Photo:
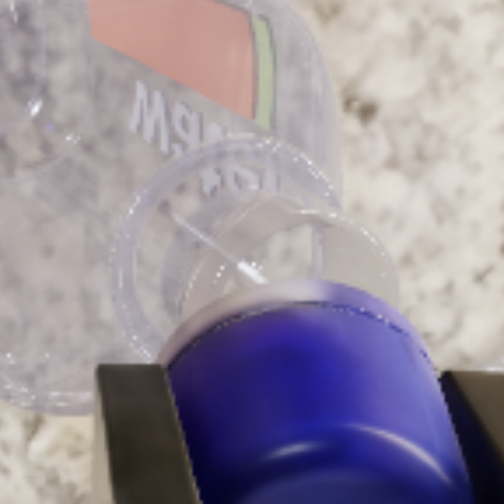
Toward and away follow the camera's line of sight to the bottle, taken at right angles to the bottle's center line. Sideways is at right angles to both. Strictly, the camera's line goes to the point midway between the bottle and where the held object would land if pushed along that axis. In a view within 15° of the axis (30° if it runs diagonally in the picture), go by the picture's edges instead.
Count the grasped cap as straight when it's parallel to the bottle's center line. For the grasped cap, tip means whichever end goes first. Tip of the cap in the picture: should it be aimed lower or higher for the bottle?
lower
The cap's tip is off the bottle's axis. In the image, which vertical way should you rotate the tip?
Down
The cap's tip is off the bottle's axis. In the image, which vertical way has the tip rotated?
Up
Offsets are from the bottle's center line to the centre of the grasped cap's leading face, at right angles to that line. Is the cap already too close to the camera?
Yes
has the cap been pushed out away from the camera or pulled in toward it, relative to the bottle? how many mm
pulled in toward the camera, 2.3 mm
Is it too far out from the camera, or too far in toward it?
Too far in toward the camera, 2.3 mm.
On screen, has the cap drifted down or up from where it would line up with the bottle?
Down
